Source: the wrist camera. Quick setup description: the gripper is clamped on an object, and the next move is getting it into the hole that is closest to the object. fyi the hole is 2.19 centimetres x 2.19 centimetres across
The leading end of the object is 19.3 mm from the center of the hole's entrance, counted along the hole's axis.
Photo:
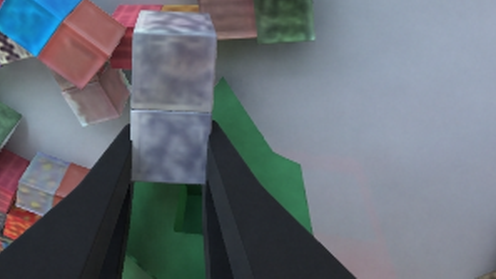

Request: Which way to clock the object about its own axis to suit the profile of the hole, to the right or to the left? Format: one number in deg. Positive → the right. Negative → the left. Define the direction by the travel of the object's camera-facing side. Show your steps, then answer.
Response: Across its leading end, its midline runs from [132, 156] to [204, 160]
Matched to the hole, that would run from [134, 153] to [204, 164]
So it's rolled about 10° to the right
So: -10
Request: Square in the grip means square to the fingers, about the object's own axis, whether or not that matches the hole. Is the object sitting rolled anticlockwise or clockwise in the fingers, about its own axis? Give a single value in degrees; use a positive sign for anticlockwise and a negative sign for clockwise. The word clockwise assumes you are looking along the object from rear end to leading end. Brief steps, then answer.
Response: Across its leading end, its midline runs from [132, 156] to [204, 160]
Square in the fingers, that would run from [133, 156] to [204, 160]
So it's rolled about 1° anticlockwise
So: +1
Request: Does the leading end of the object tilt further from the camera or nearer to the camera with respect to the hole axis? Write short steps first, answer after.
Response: If it were straight, the object would be seen about 44° from end-on
It's seen about 54° from end-on
Its rear end leans 54 - 44 = 10° further from the camera, so its leading end points nearer to the camera
So: nearer
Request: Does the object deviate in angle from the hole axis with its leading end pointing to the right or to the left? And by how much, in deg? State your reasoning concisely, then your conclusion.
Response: Leading end at [168, 158]
30 mm back along its center line: [173, 57]
If it were straight, that would be at [155, 68]
The difference has a component of 17.8 px to the right
At about 3.84 px/mm, that's 17.8 / 3.84 = 4.6 mm
Its rear end leans asin(4.6 / 30) = 9° that way, so its leading end points to the left
So: 9 degrees left
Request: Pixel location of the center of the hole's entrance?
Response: [214, 199]
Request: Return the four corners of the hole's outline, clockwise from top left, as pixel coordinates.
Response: [183, 167], [250, 172], [252, 240], [173, 231]
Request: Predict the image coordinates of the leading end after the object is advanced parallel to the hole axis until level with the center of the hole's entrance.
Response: [175, 207]
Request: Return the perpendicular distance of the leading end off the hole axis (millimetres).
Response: 11.8
